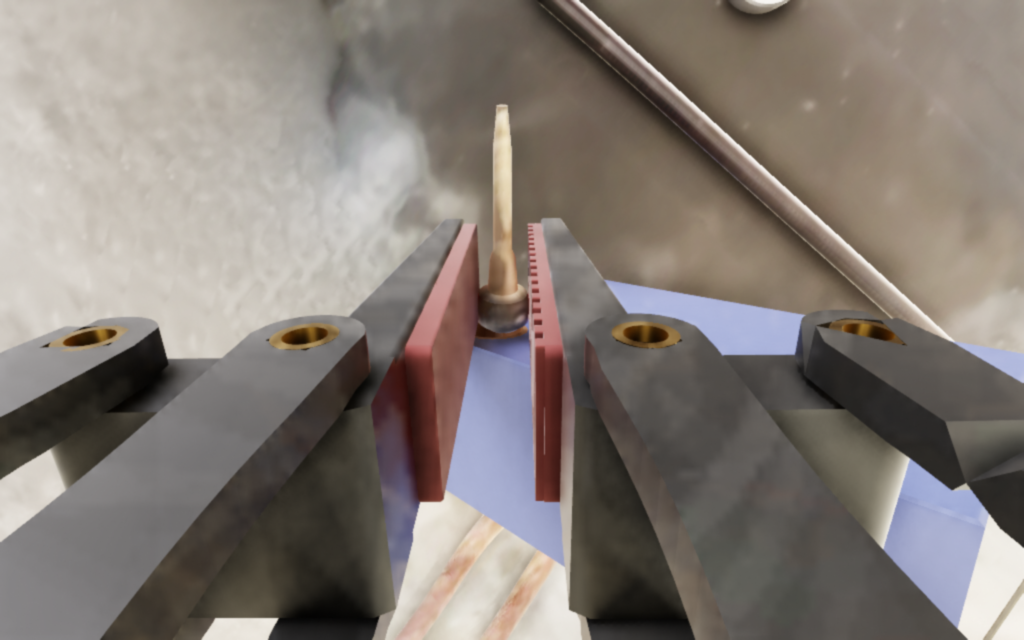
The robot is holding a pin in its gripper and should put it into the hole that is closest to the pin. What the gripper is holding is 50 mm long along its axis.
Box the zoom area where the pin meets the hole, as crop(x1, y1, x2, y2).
crop(380, 160, 660, 440)
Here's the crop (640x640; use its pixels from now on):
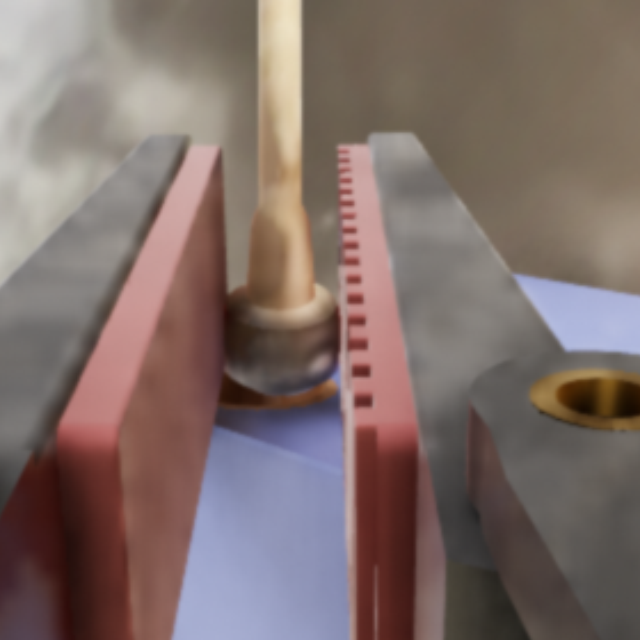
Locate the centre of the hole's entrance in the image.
(259, 387)
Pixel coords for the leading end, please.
(281, 378)
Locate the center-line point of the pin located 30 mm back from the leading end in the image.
(280, 103)
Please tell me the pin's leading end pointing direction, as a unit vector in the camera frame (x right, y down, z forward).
[-0.01, 0.84, 0.55]
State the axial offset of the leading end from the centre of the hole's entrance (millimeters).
2 mm
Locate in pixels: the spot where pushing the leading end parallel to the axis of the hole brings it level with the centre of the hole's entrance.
(281, 399)
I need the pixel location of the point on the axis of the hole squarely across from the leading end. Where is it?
(259, 366)
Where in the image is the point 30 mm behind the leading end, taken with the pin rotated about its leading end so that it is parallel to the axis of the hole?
(279, 82)
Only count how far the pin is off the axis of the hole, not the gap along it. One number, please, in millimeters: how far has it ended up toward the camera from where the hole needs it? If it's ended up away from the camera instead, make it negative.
+5 mm
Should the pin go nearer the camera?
No
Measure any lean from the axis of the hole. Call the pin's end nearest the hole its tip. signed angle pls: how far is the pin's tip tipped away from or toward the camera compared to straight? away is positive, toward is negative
+17°
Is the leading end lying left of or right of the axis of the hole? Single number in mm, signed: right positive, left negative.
2
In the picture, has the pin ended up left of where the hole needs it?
No
